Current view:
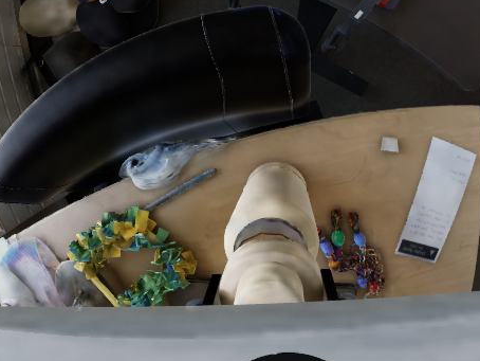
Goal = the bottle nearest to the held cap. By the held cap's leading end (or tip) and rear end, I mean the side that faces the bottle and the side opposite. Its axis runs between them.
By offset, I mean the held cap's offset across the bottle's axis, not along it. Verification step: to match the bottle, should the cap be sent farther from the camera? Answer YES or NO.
YES
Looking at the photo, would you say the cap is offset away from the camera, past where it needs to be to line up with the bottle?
No
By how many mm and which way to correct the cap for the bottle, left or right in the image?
3 mm left
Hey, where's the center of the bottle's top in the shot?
(269,267)
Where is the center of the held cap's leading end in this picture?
(272,280)
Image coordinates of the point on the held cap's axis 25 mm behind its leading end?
(271,301)
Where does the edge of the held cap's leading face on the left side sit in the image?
(223,277)
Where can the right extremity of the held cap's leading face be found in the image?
(320,284)
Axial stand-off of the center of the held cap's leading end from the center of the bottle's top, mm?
30 mm
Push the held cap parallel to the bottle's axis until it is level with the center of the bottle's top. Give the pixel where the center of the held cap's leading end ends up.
(273,260)
